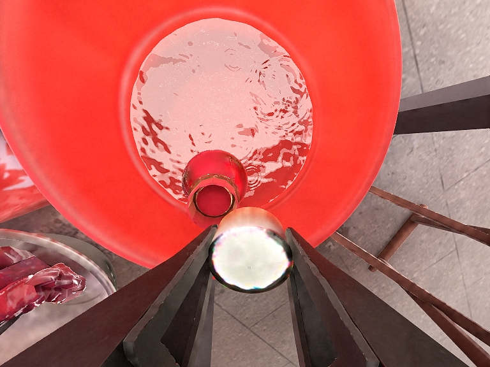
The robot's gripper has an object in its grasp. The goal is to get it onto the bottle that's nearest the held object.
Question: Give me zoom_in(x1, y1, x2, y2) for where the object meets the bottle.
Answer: zoom_in(140, 120, 310, 290)
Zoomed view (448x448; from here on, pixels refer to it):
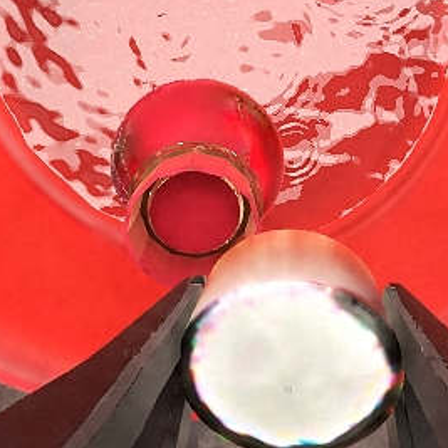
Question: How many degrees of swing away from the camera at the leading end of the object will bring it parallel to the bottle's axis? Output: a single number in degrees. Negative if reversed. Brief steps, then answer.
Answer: Leading end at [290, 306]
20 mm back along its center line: [288, 369]
If it were straight, that would be at [308, 364]
The difference has a component of 2.8 px away from the camera
At about 3.92 px/mm, that's 2.8 / 3.92 = 0.7 mm
Its back end leans asin(0.7 / 20) = 2° that way, so its leading end points towards the camera
Final answer: 2
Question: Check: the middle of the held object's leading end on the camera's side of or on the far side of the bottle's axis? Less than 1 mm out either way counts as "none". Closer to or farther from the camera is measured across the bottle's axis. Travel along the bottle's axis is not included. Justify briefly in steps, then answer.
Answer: Leading end at [290, 306], bottle at [193, 231]
Gap along the axis ≈ 21.4 mm
Pushed straight on, it lands at [278, 265]
Its miss has a component of 45.1 px away from the camera
Scale that way ≈ 2.97 px/mm
Offset = 45.1 / 2.97 = 15.2 mm
Final answer: far side
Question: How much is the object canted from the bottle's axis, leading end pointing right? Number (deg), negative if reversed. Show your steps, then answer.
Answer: Leading end at [290, 306]
20 mm back along its center line: [288, 369]
If it were straight, that would be at [308, 364]
The difference has a component of 20.0 px left
At about 4.75 px/mm, that's 20.0 / 4.75 = 4.2 mm
Its back end leans asin(4.2 / 20) = 12° that way, so its leading end points right
Final answer: 12
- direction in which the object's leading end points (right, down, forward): [0.06, -0.30, 0.95]
